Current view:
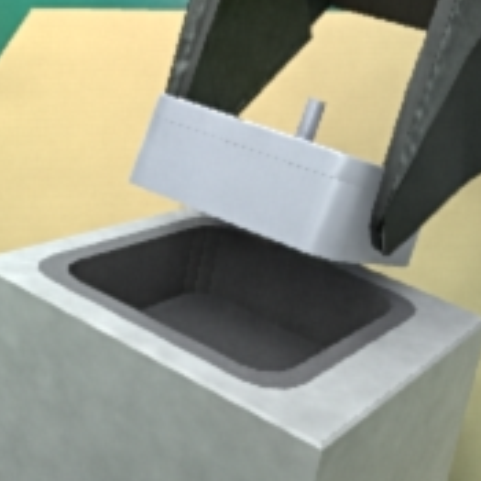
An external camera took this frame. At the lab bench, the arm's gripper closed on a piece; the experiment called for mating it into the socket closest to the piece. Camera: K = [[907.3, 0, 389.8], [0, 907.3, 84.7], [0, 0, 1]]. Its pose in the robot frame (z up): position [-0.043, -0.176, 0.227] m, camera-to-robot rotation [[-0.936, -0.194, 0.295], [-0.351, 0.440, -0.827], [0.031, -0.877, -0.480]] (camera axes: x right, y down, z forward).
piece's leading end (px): (274, 225)
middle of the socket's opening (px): (238, 286)
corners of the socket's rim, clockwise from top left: (51, 266), (214, 221), (403, 304), (272, 380)
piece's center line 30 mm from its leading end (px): (316, 104)
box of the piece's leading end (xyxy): [115, 177, 416, 268]
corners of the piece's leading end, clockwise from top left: (115, 177), (237, 200), (416, 268), (325, 260)
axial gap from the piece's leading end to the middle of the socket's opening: 9.6 mm
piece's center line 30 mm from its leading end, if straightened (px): (301, 103)
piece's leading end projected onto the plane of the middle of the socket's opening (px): (265, 263)
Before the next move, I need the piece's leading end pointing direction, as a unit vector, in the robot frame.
[0.09, 0.60, -0.79]
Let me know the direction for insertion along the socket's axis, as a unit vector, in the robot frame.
[0.08, 0.37, -0.93]
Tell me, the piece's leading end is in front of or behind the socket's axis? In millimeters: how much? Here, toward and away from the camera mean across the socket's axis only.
behind, 16.0 mm
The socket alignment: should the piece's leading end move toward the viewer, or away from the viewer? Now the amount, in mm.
toward, 16.0 mm
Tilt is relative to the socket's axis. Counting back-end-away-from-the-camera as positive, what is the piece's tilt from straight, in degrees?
14 degrees
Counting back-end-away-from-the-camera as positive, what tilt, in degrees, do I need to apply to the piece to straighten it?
-14 degrees
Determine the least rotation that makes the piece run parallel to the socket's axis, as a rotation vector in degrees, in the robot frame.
[-16, 1, -1]
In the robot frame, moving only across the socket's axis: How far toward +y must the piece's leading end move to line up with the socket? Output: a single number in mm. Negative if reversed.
15.6
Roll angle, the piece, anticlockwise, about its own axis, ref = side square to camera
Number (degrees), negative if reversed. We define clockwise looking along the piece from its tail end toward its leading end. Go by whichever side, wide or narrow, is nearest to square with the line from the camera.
-29
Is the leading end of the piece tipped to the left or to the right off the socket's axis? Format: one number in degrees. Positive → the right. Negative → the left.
-7
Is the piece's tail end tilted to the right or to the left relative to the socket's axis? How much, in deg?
right, 7 deg
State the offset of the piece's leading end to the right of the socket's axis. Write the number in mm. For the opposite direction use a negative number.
5.0
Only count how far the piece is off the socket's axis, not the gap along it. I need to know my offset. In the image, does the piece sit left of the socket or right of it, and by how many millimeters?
Right of it, 5.0 mm
